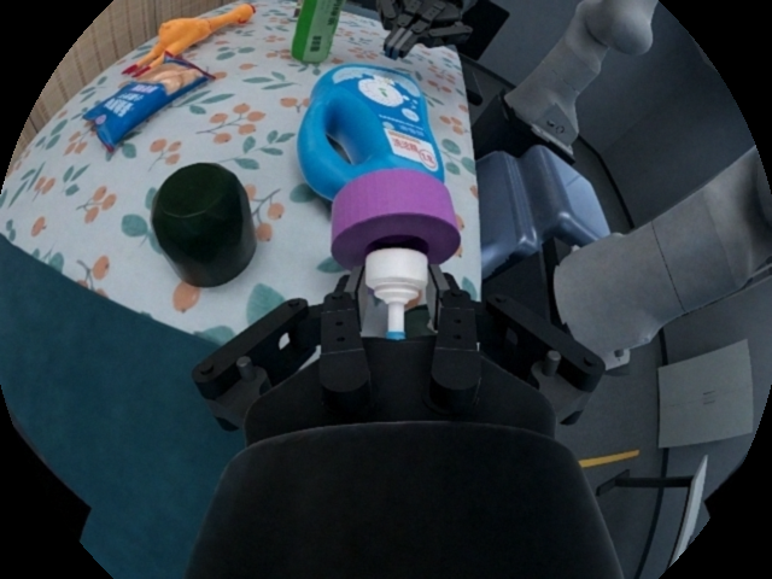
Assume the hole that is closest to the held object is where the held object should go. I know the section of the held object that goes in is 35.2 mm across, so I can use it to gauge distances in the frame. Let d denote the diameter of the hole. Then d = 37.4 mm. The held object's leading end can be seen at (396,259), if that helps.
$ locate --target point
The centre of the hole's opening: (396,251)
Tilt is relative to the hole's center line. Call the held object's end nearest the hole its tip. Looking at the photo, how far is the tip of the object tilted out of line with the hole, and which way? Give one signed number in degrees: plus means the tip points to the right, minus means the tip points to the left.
6°
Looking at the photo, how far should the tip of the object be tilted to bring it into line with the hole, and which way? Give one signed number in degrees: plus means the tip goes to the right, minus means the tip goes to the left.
-6°
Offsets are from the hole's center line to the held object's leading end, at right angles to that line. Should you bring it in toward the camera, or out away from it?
In toward the camera
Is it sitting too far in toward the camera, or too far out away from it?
Too far out away from it
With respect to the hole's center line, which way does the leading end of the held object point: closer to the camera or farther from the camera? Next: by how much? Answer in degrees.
closer, 6°
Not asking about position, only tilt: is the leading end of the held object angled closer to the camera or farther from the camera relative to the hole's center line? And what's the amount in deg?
closer, 6°
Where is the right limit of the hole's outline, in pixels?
(429,248)
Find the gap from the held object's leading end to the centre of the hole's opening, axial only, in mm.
2.9 mm
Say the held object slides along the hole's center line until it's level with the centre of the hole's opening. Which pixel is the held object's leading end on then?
(396,254)
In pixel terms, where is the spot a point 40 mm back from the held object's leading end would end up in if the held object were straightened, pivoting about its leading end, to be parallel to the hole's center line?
(403,327)
